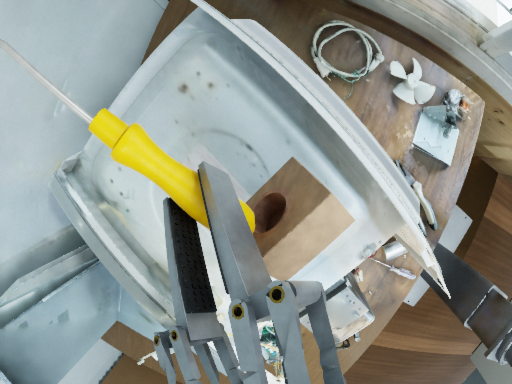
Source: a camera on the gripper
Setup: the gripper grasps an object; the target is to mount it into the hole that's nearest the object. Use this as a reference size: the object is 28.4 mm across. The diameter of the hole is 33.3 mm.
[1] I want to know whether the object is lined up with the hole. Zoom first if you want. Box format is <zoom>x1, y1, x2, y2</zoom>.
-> <zoom>80, 110, 310, 340</zoom>
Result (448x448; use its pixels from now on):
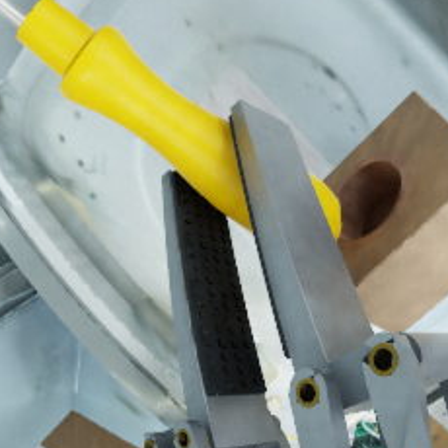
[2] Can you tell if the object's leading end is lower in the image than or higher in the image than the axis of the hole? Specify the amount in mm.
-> Lower, 18.4 mm
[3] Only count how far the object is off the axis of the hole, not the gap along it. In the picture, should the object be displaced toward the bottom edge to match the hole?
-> No
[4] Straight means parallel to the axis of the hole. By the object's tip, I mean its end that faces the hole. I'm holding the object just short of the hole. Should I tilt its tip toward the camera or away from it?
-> Away from the camera.
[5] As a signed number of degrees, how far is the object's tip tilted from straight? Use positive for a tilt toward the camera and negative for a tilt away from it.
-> +2.0°
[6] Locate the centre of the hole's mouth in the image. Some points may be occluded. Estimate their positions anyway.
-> (364, 199)
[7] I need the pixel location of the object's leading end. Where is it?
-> (327, 234)
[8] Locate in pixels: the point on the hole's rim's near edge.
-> (389, 214)
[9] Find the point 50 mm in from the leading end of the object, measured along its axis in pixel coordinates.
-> (216, 159)
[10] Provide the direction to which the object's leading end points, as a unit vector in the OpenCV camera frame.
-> [0.68, 0.54, 0.50]
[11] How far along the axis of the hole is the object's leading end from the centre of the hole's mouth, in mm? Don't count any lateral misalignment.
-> 4.2 mm
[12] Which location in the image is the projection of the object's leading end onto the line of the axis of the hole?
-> (357, 193)
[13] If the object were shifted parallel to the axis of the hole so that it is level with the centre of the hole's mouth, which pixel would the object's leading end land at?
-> (334, 239)
